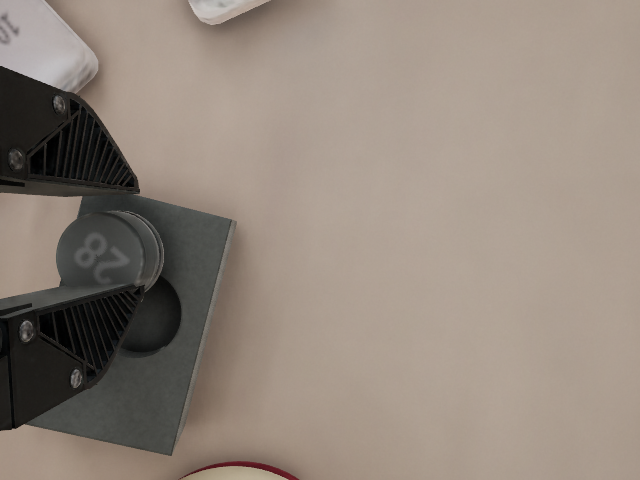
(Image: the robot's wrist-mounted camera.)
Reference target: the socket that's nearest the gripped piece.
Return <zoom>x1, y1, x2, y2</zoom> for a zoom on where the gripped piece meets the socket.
<zoom>0, 30, 320, 350</zoom>
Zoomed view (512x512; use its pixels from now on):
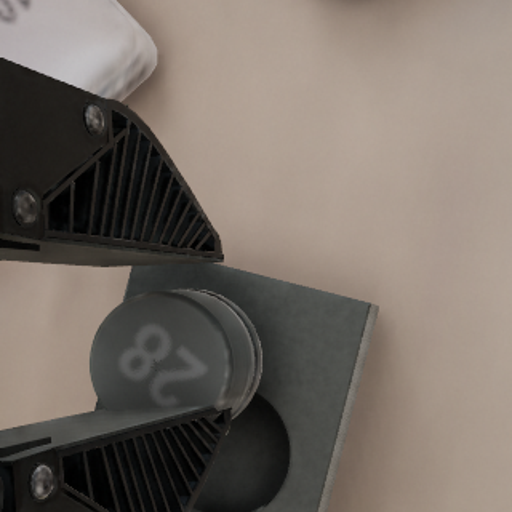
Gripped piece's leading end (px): (193, 360)
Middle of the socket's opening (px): (217, 453)
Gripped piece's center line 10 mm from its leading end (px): (173, 363)
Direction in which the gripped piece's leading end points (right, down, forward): [0.07, -0.03, 1.00]
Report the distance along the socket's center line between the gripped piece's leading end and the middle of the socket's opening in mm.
Can't tell exactly when looking along the axis: roughly 0 to 20 mm. A side view would help.
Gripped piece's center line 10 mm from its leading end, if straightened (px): (181, 361)
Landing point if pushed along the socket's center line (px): (203, 358)
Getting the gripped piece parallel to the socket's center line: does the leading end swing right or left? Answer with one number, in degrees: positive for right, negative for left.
-9
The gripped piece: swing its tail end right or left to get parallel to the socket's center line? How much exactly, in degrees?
9° right
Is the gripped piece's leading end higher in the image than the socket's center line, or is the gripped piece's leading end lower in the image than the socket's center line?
Higher
